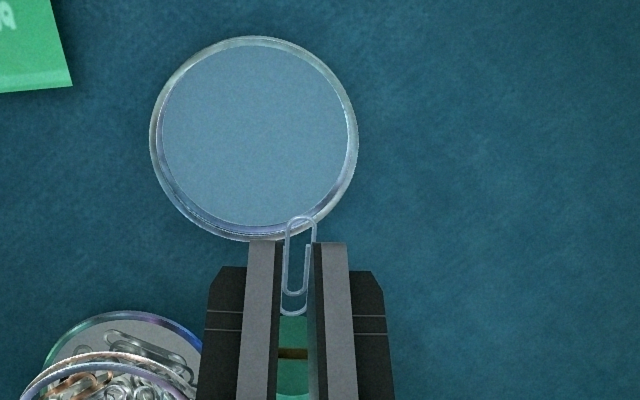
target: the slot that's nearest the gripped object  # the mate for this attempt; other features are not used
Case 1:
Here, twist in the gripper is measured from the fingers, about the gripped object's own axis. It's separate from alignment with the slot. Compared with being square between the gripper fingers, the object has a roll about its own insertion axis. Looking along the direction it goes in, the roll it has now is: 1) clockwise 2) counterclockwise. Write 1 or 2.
2
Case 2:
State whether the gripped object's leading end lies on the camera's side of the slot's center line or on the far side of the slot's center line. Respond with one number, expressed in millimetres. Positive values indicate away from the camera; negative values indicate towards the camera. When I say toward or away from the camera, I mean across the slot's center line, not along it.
-5
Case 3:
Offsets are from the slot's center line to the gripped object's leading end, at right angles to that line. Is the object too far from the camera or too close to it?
Too close to the camera, by 5 mm.
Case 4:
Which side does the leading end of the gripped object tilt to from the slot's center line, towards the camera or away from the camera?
Towards
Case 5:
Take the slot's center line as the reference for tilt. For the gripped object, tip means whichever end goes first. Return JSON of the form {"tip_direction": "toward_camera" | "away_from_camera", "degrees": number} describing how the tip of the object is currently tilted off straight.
{"tip_direction": "toward_camera", "degrees": 14}
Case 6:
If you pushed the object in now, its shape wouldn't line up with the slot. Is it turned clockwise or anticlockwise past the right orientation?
It's turned anticlockwise past it.
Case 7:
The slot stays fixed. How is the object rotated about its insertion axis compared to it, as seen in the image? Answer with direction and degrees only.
counterclockwise 10 degrees
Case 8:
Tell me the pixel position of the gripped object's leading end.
[293, 315]
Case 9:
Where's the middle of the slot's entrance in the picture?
[292, 353]
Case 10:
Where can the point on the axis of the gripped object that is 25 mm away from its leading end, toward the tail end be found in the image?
[299, 226]
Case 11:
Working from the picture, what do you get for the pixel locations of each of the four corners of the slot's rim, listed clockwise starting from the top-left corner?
[274, 348], [310, 349], [310, 359], [273, 357]
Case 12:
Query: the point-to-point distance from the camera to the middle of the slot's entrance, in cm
19.5 cm
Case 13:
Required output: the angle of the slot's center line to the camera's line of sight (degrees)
28°
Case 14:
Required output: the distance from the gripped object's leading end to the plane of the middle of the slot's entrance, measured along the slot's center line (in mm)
28 mm
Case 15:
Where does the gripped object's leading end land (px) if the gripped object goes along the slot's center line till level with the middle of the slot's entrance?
[288, 372]
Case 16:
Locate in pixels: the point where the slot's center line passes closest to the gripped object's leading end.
[297, 295]
